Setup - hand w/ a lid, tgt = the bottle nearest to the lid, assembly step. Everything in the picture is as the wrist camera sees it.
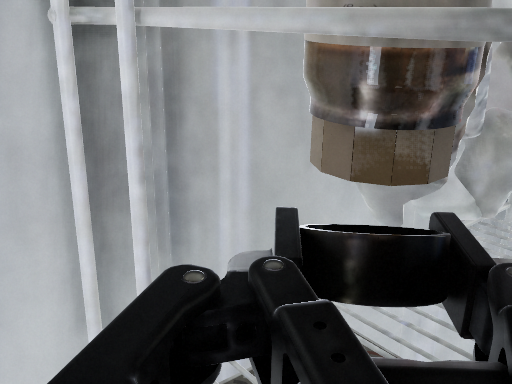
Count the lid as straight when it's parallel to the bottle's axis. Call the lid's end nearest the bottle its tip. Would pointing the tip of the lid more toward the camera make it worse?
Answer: No
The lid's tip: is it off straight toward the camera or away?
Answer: Away, by 19°.
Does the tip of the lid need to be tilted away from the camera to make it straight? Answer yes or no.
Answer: no
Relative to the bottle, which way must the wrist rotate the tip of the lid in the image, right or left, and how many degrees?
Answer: Right, 4 degrees
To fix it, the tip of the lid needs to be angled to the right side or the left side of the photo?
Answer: It needs to be angled to the right side.
